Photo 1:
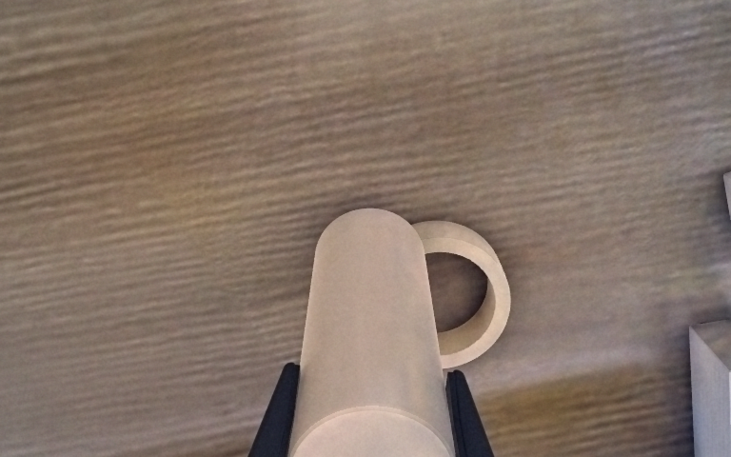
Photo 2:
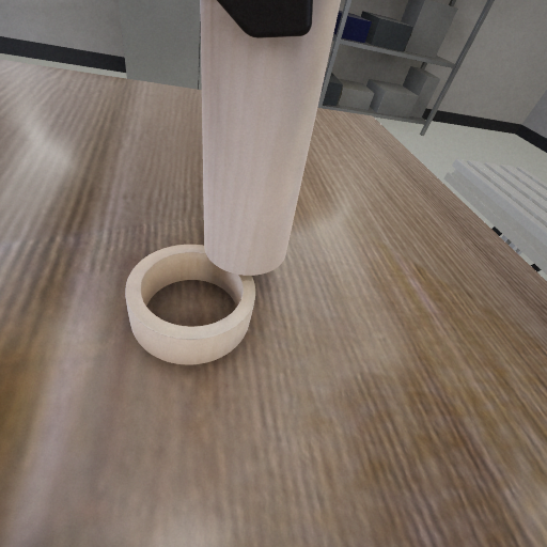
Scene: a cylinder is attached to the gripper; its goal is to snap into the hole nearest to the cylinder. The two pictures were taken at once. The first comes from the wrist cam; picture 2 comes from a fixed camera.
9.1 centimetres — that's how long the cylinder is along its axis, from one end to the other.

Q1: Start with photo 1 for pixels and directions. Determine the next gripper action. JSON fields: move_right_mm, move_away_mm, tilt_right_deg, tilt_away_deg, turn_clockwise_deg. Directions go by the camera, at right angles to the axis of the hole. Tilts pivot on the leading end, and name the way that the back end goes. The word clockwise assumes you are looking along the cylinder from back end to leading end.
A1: {"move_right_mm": 17.4, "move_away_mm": 18.1, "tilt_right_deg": 1, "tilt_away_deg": -3, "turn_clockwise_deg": 0}
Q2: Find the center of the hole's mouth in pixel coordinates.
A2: (438, 305)
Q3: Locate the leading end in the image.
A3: (369, 259)
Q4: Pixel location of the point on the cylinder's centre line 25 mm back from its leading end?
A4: (370, 301)
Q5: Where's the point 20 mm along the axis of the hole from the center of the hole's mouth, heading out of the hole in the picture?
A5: (444, 337)
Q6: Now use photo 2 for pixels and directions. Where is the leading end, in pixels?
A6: (245, 246)
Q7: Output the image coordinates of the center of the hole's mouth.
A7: (193, 285)
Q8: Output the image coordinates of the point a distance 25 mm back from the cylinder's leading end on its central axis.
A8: (252, 186)
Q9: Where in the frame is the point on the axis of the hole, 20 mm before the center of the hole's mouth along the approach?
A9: (195, 238)
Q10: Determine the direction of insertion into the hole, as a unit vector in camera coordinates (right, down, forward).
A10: [-0.20, 0.70, 0.69]
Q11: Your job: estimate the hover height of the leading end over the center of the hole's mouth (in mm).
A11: 3
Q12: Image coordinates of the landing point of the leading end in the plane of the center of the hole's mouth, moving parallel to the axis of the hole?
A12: (244, 253)
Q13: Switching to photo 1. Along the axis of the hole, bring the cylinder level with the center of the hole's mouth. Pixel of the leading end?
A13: (369, 254)
